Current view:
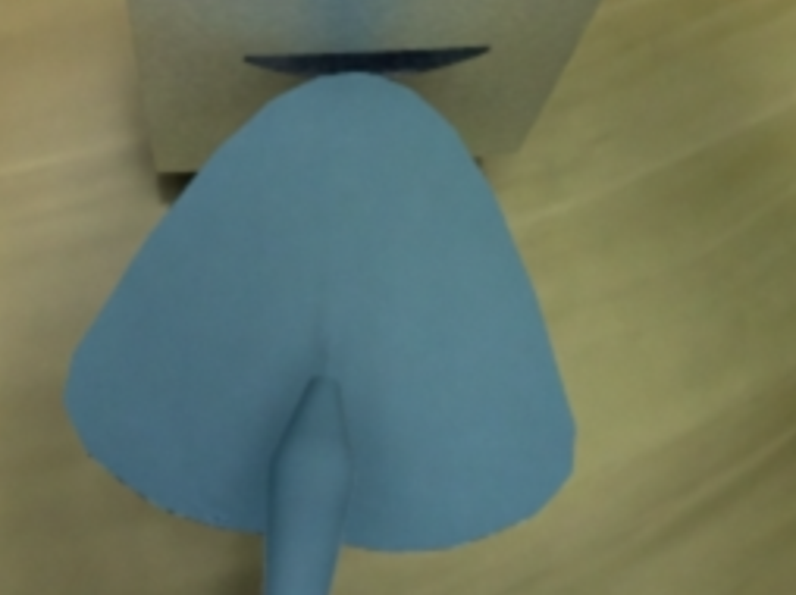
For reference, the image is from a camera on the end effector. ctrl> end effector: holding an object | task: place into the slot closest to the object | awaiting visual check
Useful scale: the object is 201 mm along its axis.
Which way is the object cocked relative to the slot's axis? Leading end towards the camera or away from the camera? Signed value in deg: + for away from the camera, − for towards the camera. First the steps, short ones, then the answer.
If it were straight, the object would be seen about 61° from end-on
It's seen about 48° from end-on
Its rear end leans 61 - 48 = 13° towards the camera, so its leading end points away from the camera
So: 13
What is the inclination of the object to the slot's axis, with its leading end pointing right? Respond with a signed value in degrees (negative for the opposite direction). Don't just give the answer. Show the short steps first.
Leading end at (366, 75)
50 mm back along its center line: (336, 304)
If it were straight, that would be at (402, 326)
The difference has a component of 59.8 px left
At about 6.16 px/mm, that's 59.8 / 6.16 = 9.7 mm
Its rear end leans asin(9.7 / 50) = 11° that way, so its leading end points right
So: 11
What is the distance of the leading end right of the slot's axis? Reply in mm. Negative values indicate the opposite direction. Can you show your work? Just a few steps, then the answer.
Leading end at (366, 75), slot at (367, 66)
Gap along the axis ≈ 2.0 mm
Pushed straight in, it lands at (365, 66)
Its miss has a component of 1.9 px left
Scale that way ≈ 5.16 px/mm
Offset = 1.9 / 5.16 = 0.4 mm
So: -0.4
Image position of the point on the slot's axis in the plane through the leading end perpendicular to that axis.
(368, 75)
